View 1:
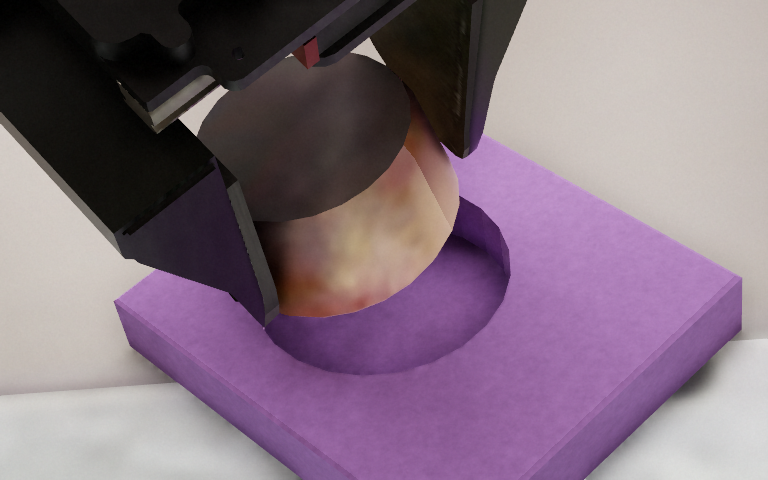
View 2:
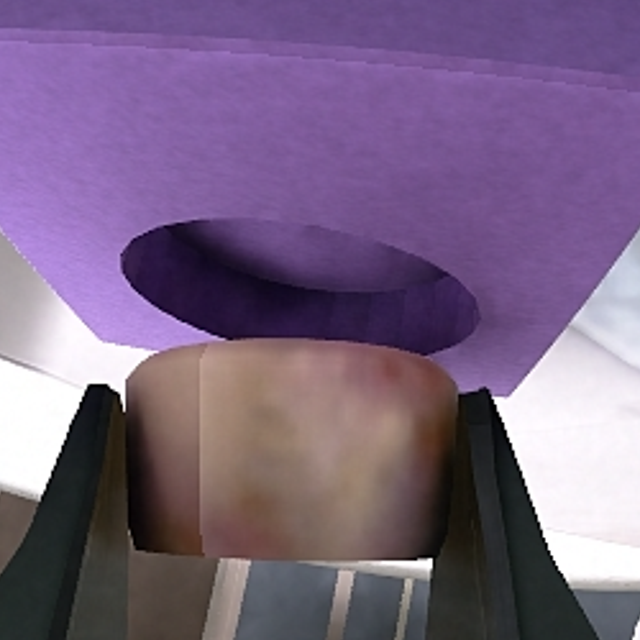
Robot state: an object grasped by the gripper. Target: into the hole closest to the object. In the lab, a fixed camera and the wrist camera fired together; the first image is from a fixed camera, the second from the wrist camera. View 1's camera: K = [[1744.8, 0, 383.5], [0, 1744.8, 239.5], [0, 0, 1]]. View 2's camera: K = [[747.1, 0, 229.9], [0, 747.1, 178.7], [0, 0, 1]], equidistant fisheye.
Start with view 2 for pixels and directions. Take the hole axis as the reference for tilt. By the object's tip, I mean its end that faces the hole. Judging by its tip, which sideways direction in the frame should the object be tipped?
Right
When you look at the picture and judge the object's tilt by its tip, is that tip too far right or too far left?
The tip is too far left.
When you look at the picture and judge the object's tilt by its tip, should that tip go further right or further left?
The tip should go further right.
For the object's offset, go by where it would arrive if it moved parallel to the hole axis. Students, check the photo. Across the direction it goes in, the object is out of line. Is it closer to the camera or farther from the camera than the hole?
Farther
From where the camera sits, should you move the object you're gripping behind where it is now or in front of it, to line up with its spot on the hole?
In front
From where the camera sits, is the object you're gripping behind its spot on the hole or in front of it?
Behind
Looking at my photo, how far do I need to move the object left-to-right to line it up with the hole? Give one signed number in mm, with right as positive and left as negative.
-1.4 mm
